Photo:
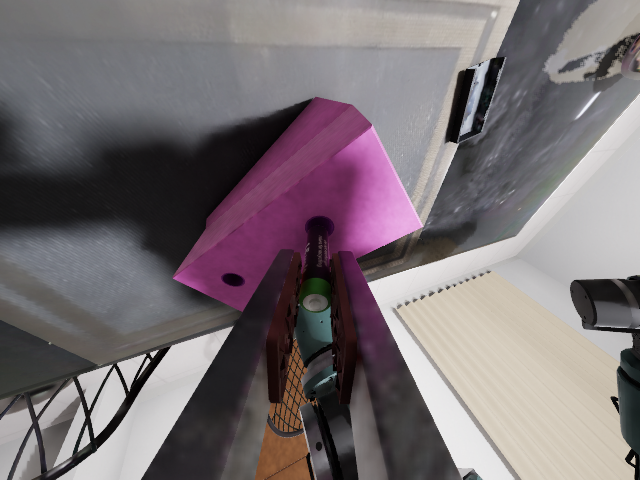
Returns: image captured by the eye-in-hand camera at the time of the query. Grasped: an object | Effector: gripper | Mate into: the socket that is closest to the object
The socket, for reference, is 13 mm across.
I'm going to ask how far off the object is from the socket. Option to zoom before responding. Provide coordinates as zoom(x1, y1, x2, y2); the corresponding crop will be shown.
zoom(270, 170, 380, 280)
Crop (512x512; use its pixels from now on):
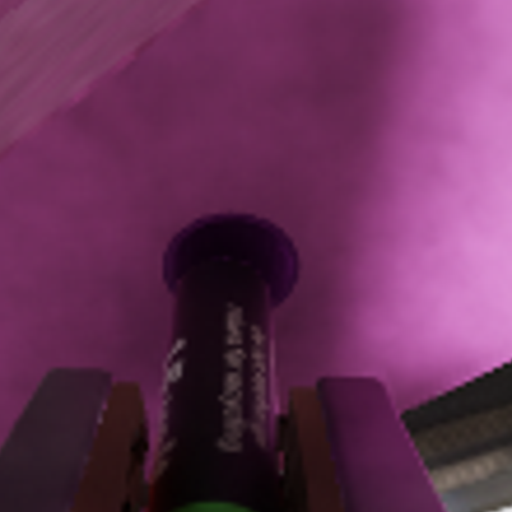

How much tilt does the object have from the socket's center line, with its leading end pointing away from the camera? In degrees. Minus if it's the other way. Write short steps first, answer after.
If it were straight, the object would be seen about 40° from end-on
It's seen about 29° from end-on
Its back end leans 40 - 29 = 11° toward the camera, so its leading end points away from the camera
=> 11

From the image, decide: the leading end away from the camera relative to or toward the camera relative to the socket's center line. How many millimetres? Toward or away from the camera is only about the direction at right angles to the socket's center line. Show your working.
Leading end at [222, 298], socket at [231, 269]
Gap along the axis ≈ 2.9 mm
Pushed straight in, it lands at [222, 280]
Its miss has a component of 11.4 px away from the camera
Scale that way ≈ 7.22 px/mm
Offset = 11.4 / 7.22 = 1.6 mm
=> away, 1.6 mm

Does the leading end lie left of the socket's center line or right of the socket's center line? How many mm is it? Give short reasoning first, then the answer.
Leading end at [222, 298], socket at [231, 269]
Gap along the axis ≈ 2.9 mm
Pushed straight in, it lands at [222, 280]
Its miss has a component of 9.1 px left
Scale that way ≈ 9.19 px/mm
Offset = 9.1 / 9.19 = 1.0 mm
=> left, 1.0 mm

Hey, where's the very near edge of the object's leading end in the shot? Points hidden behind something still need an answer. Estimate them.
[221, 254]

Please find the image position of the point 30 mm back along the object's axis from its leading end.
[215, 485]

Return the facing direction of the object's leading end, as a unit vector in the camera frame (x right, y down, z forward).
[0.01, -0.51, 0.86]

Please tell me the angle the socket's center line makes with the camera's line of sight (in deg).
38°
